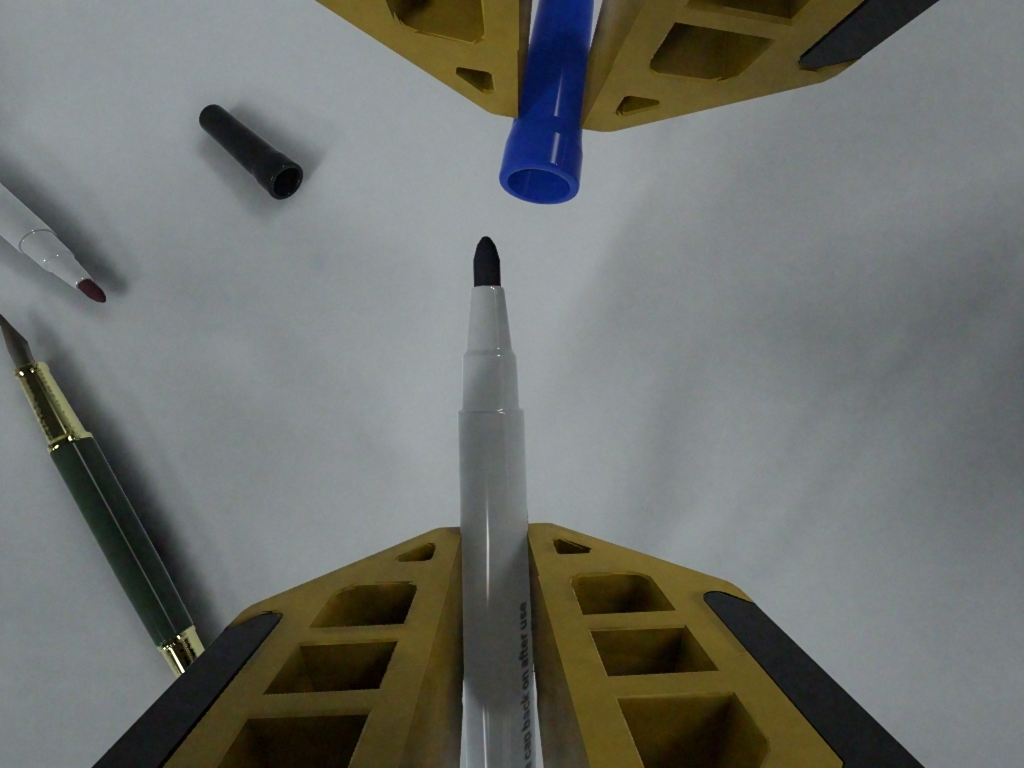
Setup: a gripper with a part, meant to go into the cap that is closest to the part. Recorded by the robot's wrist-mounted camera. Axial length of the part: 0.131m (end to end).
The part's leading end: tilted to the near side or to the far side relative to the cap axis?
Near side
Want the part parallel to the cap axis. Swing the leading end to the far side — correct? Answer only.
Yes
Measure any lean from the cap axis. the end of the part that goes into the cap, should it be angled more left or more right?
right
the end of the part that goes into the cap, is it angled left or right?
left
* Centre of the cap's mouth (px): (538, 186)
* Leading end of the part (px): (485, 236)
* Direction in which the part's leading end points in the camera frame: [-0.03, -1.00, -0.04]
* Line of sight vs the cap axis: 63°
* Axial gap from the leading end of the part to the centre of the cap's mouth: 1.0 cm
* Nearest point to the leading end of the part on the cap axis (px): (529, 244)
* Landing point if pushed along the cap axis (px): (495, 178)
